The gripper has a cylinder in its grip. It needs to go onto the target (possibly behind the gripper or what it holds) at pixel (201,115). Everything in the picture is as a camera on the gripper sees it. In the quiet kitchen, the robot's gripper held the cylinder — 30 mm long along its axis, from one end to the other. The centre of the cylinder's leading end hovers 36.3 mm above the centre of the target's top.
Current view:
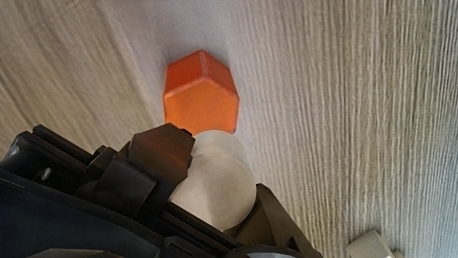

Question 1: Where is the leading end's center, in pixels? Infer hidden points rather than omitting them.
(214, 163)
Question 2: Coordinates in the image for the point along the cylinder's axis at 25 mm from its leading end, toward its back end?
(214, 187)
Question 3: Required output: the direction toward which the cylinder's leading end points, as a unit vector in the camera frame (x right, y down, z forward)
[-0.05, -0.24, 0.97]
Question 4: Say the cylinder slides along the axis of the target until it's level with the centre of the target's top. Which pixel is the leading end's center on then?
(208, 119)
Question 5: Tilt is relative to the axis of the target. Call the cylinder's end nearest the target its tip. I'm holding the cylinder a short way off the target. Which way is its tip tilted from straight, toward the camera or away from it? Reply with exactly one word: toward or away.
away
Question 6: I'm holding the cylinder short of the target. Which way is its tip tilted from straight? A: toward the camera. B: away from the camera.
B
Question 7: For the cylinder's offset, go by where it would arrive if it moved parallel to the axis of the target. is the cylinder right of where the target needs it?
yes
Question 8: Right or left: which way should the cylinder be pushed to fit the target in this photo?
It should be pushed to the left.
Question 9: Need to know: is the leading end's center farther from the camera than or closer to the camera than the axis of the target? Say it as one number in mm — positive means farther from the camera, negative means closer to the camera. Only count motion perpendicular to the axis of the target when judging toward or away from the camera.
+3.1
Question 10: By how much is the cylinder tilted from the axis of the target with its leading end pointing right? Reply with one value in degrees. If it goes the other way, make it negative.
+3
